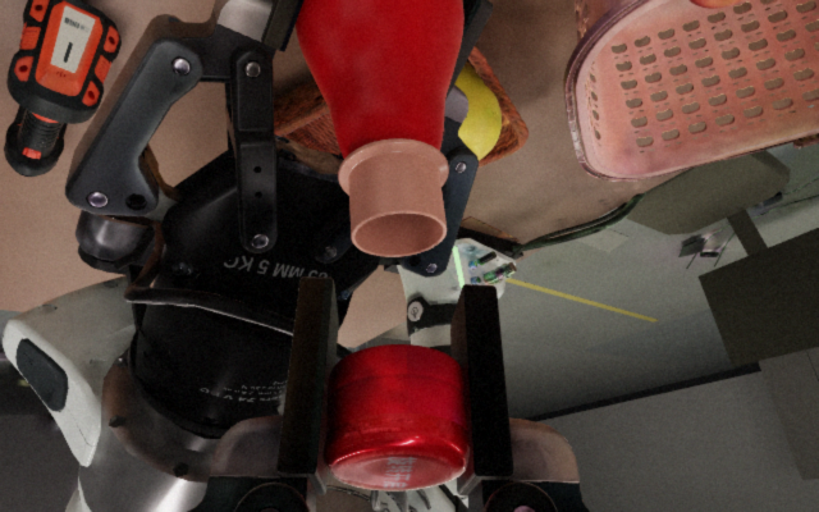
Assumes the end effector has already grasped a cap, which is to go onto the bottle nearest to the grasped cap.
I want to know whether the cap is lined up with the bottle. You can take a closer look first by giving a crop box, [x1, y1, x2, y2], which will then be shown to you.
[150, 10, 650, 510]
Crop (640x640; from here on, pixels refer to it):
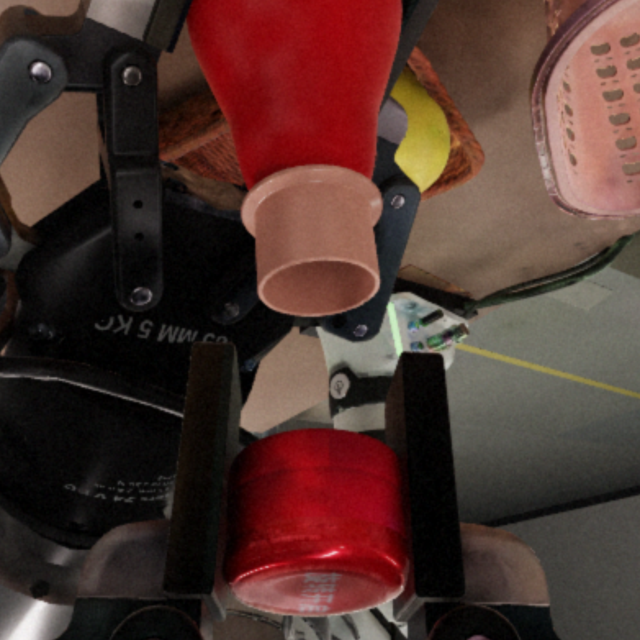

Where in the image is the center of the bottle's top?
(319,290)

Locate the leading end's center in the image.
(316,471)

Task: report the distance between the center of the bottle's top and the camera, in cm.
12.8 cm

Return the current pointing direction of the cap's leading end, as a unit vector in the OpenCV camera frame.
[-0.03, -0.77, 0.64]

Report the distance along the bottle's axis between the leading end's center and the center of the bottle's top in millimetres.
35.4 mm

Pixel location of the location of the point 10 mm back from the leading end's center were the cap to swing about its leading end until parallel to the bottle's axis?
(320,535)

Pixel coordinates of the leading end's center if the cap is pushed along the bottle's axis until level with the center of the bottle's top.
(304,280)

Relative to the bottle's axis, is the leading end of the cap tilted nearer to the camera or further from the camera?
further

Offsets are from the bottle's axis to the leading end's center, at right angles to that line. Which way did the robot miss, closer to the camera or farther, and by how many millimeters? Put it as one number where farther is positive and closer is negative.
-4.2 mm

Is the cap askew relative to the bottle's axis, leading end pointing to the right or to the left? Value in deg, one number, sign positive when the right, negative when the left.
+3

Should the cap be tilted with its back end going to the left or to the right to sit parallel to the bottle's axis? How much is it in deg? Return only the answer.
right, 3°

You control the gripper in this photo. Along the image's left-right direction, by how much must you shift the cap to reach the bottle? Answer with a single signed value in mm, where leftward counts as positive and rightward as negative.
-2.8 mm
